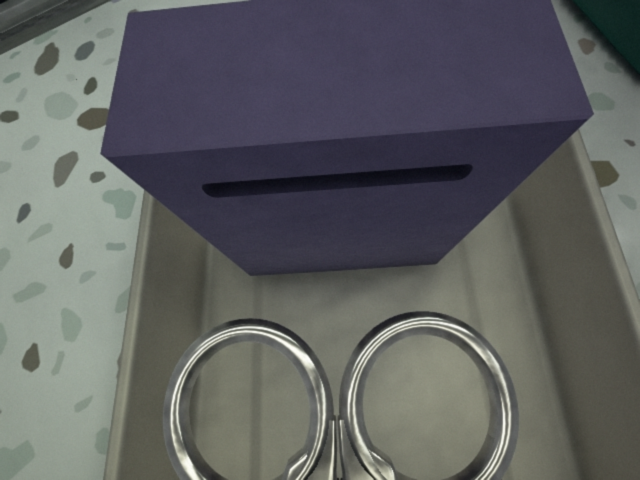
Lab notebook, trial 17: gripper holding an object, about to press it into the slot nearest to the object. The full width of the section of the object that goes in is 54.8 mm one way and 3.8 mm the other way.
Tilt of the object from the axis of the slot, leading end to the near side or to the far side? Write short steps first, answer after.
If it were straight, the object would be seen about 84° from end-on
It's seen about 90° from end-on
Its rear end leans 90 - 84 = 6° to the far side, so its leading end points to the near side
=> near side
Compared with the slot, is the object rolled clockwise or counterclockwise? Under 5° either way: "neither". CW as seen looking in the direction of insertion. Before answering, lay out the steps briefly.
Across its leading end, its midline runs from (214, 319) to (453, 309)
Matched to the slot, that would run from (215, 319) to (454, 309)
So it's rolled about 1° clockwise
=> neither
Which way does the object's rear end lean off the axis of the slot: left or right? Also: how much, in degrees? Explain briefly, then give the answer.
Leading end at (332, 314)
20 mm back along its center line: (338, 449)
If it were straight, that would be at (340, 454)
The difference has a component of 1.7 px left
At about 6.71 px/mm, that's 1.7 / 6.71 = 0.3 mm
Its rear end leans asin(0.3 / 20) = 1° that way, so its leading end points right
=> 1° left
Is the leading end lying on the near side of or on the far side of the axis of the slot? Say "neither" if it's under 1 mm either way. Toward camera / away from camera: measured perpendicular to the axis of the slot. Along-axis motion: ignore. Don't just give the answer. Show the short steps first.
Leading end at (332, 314), slot at (334, 182)
Gap along the axis ≈ 28.9 mm
Pushed straight in, it lands at (323, 162)
Its miss has a component of 20.0 px to the near side
Scale that way ≈ 2.5 px/mm
Offset = 20.0 / 2.5 = 8.0 mm
=> near side
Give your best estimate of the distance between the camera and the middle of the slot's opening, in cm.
7.3 cm
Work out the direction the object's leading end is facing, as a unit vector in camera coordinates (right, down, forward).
[-0.04, -0.98, 0.22]
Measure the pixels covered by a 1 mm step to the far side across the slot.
2.3
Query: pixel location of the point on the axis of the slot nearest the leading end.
(343, 318)
